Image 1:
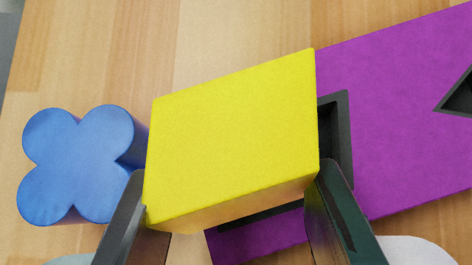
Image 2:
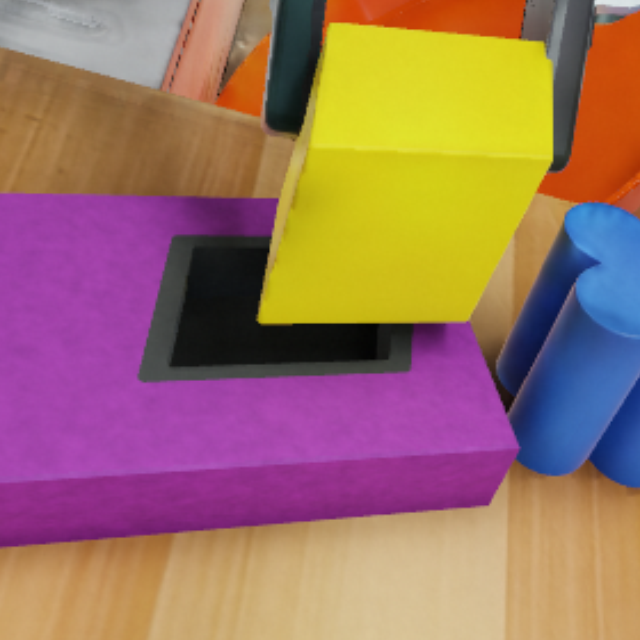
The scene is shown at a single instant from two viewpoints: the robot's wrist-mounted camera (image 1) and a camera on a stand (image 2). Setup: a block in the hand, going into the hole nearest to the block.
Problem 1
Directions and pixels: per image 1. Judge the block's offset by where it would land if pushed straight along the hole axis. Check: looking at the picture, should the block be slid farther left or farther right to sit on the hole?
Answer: Farther right
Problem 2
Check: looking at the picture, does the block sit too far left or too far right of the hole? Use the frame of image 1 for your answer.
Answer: Too far left
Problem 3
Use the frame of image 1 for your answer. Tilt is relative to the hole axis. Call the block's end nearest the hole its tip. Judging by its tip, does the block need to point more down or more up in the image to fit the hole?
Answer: up
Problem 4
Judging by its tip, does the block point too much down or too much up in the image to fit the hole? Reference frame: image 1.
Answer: down
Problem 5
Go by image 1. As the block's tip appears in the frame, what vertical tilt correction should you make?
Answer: Tip tilted up
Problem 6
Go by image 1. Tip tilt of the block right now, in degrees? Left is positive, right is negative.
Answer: -2°
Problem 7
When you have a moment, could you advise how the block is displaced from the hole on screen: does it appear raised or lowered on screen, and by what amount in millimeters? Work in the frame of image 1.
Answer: Lowered, 5.4 mm
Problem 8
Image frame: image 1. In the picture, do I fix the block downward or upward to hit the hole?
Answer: Fix it upward in the picture.
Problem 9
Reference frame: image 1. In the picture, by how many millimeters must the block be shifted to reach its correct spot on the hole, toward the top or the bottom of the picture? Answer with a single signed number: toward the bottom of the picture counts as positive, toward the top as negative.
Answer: -5.4 mm
